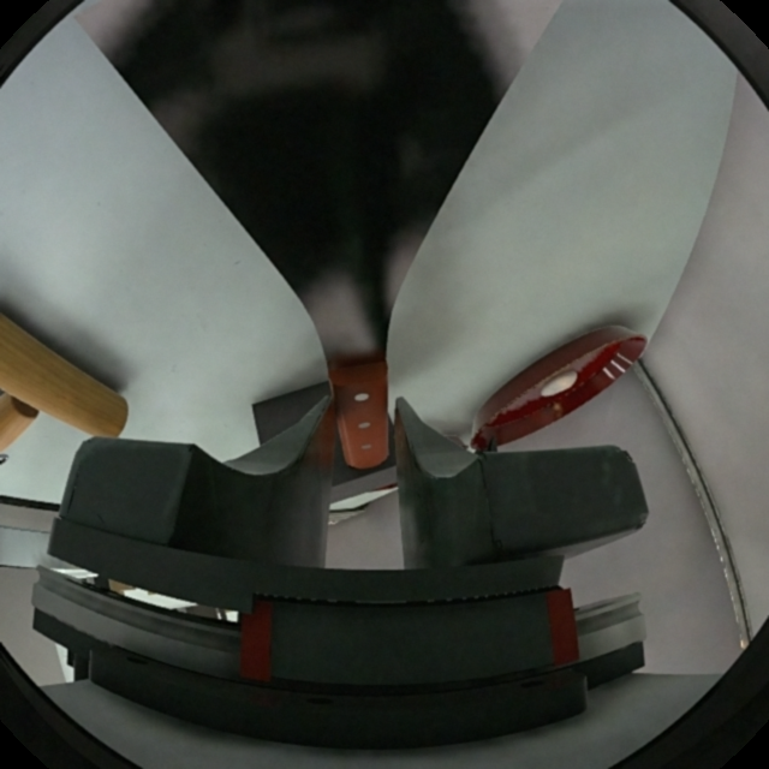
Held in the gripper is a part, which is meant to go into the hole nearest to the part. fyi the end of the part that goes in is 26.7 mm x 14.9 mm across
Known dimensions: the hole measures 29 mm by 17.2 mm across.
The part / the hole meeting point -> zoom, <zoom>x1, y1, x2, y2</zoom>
<zoom>290, 410, 420, 540</zoom>
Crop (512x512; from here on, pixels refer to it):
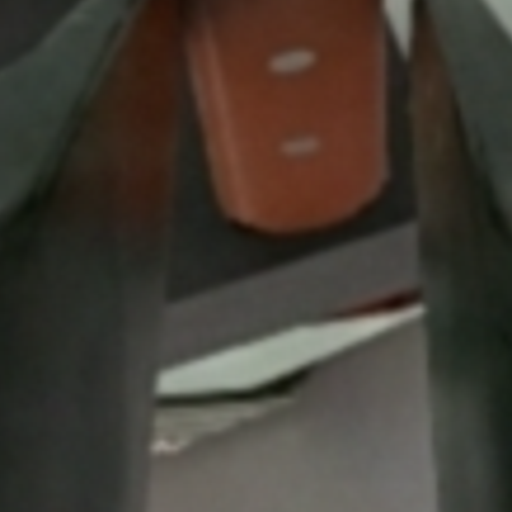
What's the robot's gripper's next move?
Twist the part 9° counterclockwise, as seen from its tail end. Move the part 4 mm farther from the camera. Then guide it straight in.
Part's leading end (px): (300, 186)
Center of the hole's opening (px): (299, 167)
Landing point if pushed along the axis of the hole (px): (300, 187)
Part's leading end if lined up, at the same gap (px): (299, 165)
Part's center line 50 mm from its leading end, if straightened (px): (289, 79)
